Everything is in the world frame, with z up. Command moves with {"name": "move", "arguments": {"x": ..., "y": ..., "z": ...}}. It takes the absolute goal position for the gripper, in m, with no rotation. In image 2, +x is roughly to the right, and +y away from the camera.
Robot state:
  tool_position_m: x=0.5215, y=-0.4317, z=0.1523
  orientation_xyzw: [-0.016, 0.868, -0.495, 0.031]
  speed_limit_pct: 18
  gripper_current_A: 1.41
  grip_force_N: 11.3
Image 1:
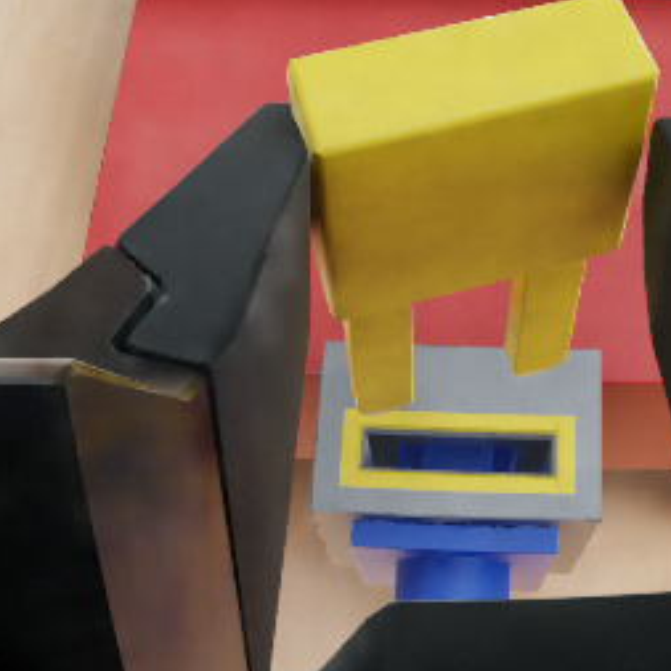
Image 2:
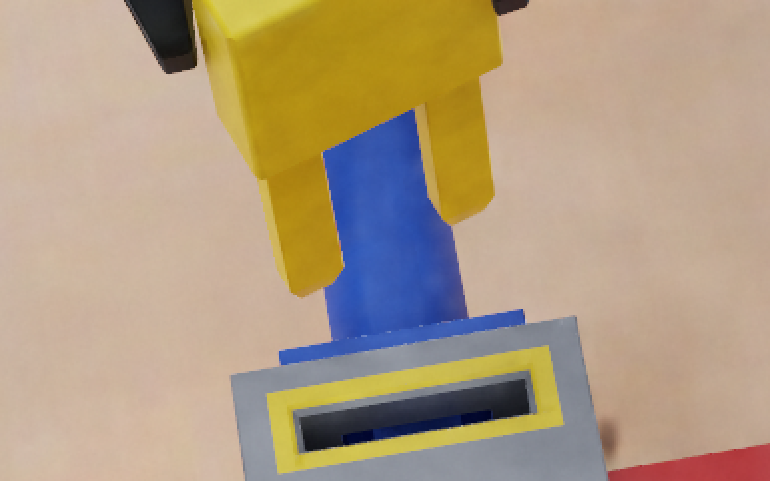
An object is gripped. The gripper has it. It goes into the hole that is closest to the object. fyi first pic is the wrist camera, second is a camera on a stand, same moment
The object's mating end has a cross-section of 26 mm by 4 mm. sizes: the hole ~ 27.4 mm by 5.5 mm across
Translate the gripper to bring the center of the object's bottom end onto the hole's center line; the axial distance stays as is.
{"name": "move", "arguments": {"x": 0.5212, "y": -0.4320, "z": 0.1523}}
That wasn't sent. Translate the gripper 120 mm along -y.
{"name": "move", "arguments": {"x": 0.5215, "y": -0.5517, "z": 0.1523}}
